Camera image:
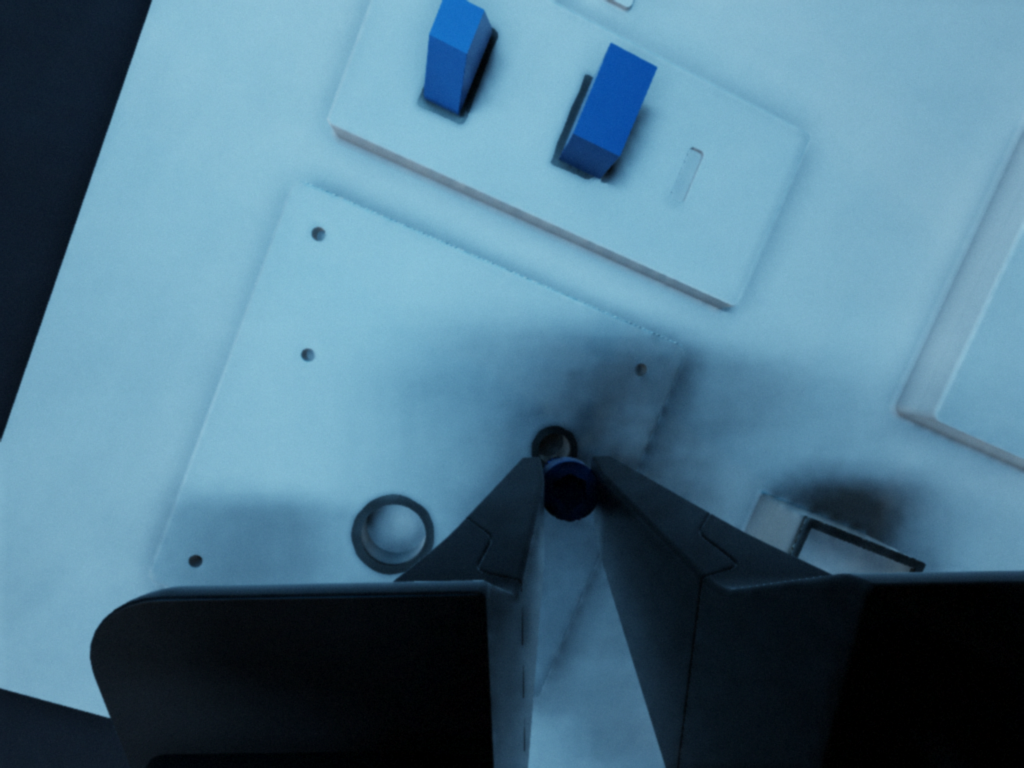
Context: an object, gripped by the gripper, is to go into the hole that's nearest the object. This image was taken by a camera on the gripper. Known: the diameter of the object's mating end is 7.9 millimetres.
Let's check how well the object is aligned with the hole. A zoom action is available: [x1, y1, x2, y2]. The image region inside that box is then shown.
[480, 400, 630, 550]
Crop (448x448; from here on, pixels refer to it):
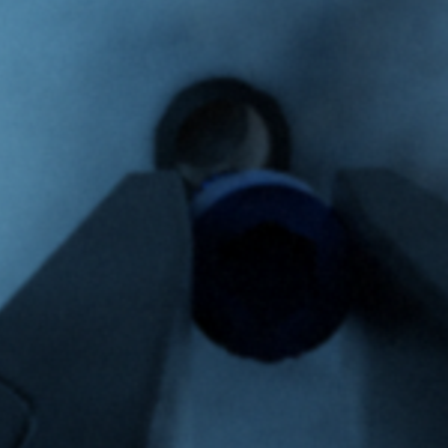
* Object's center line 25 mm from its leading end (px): [264, 265]
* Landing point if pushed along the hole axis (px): [222, 197]
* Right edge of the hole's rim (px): [271, 146]
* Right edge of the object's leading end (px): [279, 213]
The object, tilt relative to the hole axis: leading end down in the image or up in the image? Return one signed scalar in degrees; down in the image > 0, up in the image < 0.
8
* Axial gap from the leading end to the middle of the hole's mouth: 5.3 mm
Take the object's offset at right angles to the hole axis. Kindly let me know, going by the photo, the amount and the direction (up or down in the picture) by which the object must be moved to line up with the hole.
Up, 4.6 mm
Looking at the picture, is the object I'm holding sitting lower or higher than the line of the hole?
lower
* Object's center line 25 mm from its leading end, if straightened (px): [301, 314]
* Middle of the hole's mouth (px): [223, 147]
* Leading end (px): [234, 213]
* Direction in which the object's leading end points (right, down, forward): [0.01, 0.04, 1.00]
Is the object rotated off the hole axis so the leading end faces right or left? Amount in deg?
Right, 6°
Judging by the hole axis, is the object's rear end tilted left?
Yes
